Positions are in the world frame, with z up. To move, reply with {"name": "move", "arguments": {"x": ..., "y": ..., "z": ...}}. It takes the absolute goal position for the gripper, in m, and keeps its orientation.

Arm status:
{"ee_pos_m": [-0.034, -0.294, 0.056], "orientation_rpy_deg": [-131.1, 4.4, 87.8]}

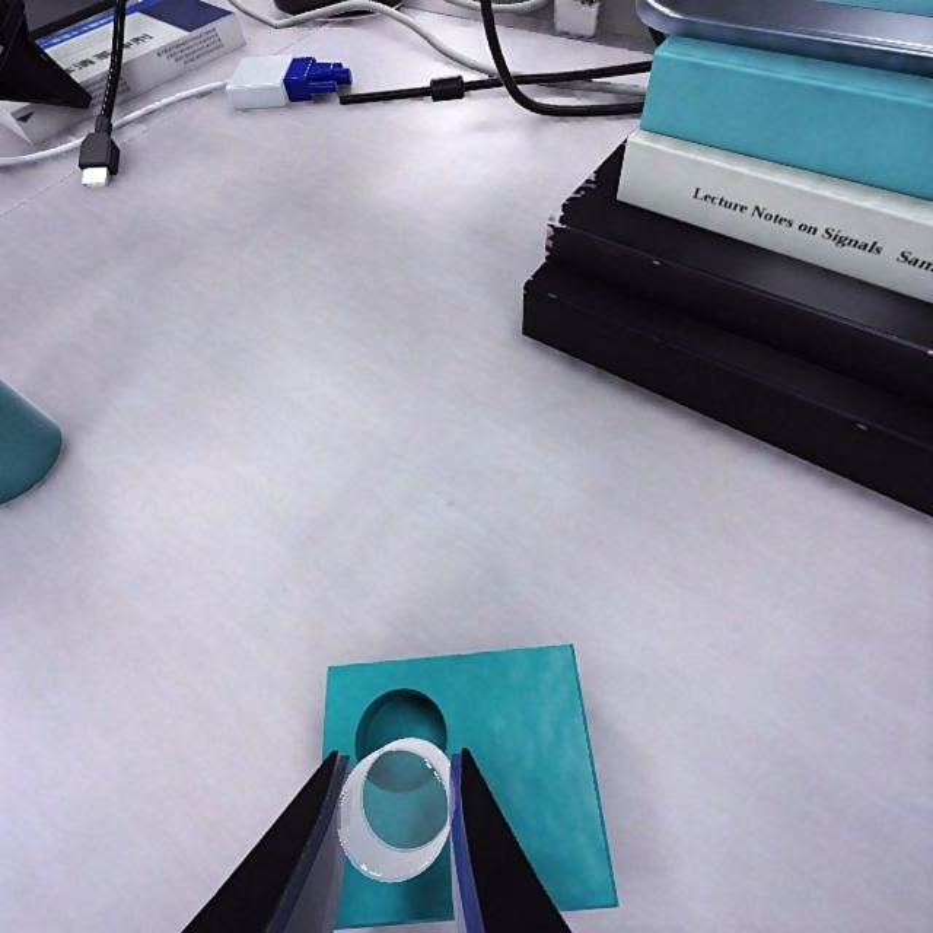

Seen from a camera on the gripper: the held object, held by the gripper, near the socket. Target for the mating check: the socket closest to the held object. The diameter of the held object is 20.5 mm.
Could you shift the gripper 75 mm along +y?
{"name": "move", "arguments": {"x": -0.034, "y": -0.219, "z": 0.056}}
